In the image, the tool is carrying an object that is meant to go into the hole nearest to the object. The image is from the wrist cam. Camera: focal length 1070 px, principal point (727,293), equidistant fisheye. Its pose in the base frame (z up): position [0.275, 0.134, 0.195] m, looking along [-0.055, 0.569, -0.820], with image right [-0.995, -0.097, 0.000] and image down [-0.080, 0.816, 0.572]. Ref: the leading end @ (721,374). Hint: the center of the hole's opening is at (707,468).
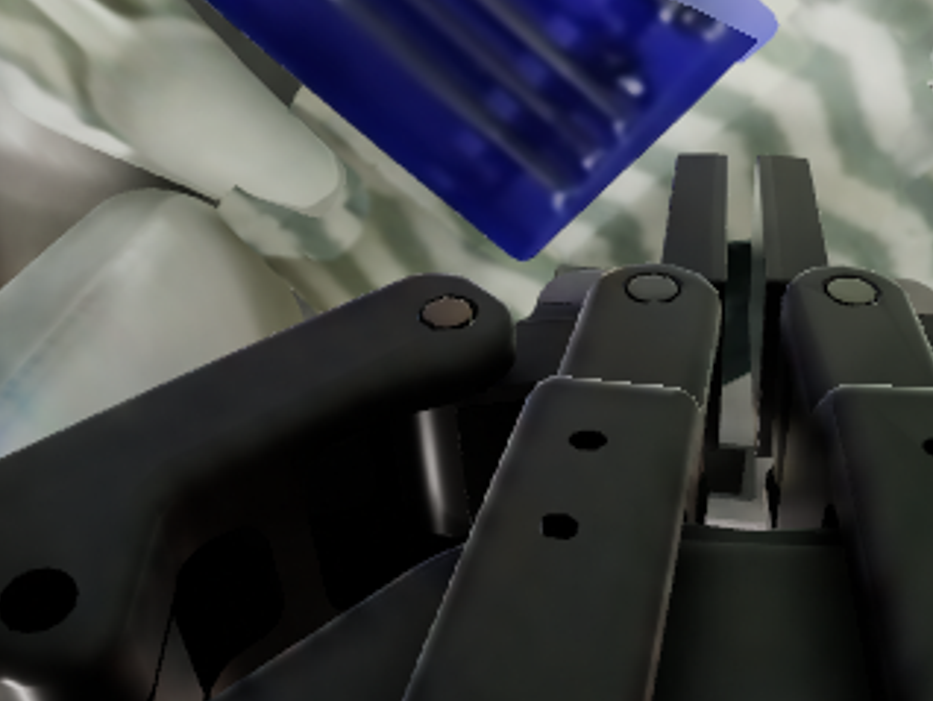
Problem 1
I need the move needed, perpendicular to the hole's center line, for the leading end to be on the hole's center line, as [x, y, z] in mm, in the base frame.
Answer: [0.3, 0.0, -0.1]
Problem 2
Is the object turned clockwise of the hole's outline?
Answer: No.
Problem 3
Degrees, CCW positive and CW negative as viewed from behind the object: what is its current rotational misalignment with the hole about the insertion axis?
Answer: 26°
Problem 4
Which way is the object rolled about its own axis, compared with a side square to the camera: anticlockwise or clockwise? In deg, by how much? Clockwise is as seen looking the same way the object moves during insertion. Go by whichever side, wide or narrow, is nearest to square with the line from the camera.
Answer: 27 deg anticlockwise
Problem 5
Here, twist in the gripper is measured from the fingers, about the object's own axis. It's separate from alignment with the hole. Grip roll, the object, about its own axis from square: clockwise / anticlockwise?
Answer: Anticlockwise
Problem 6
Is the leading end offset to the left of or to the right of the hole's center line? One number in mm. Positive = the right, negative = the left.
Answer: 0
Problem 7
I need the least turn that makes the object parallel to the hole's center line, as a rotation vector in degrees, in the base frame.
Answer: [-1, 0, 0]
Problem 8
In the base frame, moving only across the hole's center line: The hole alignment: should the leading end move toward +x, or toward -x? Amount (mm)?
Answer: 0 mm
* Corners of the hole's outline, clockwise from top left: (670,442), (748,450), (746,495), (664,487)
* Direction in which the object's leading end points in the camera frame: [-0.09, 0.82, 0.56]
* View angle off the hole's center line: 46 deg
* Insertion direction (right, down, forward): [-0.10, 0.82, 0.57]
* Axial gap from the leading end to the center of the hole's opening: 19 mm
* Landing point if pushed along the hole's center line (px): (709,469)
